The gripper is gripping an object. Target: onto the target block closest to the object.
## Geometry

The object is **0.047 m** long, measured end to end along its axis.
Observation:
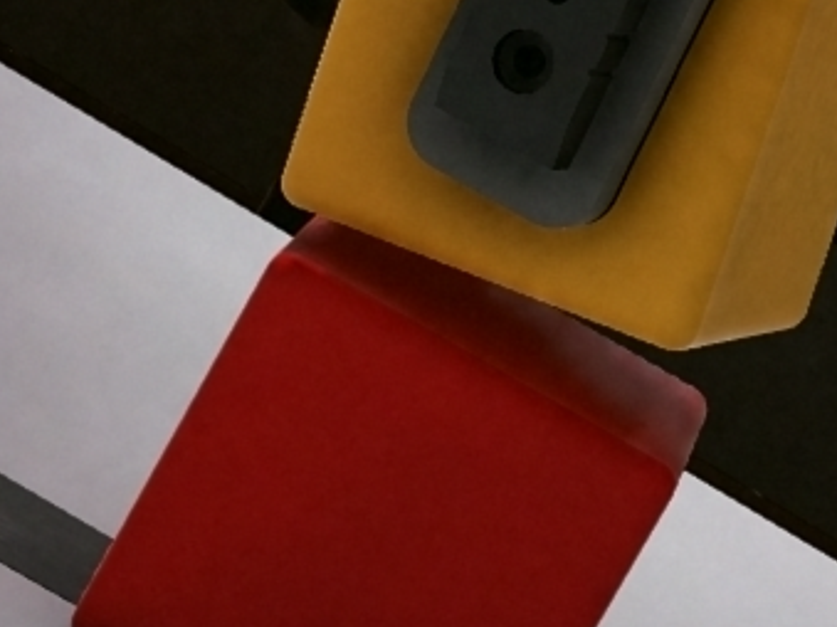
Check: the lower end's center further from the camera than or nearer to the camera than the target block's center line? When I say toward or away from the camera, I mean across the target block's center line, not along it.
Further

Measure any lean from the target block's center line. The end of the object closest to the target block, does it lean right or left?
It leans right.

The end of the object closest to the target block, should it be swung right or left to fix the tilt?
It should be swung left.

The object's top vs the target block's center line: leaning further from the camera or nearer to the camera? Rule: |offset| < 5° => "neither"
neither

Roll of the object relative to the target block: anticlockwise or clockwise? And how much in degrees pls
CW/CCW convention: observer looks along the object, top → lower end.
14° clockwise

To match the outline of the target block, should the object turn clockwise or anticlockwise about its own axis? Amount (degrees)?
14° anticlockwise

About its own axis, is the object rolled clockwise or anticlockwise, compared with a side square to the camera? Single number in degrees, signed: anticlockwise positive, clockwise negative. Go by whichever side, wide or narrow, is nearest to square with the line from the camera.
-16

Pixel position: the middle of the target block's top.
[505, 324]

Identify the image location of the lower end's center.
[543, 268]

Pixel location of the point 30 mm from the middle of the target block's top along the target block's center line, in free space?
[644, 80]

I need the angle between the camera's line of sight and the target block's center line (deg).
78

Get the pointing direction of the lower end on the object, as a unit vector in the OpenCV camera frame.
[-0.32, 0.94, 0.14]

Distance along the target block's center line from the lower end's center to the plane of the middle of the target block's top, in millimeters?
6.5 mm

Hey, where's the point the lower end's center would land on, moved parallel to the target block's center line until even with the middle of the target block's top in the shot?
[514, 320]
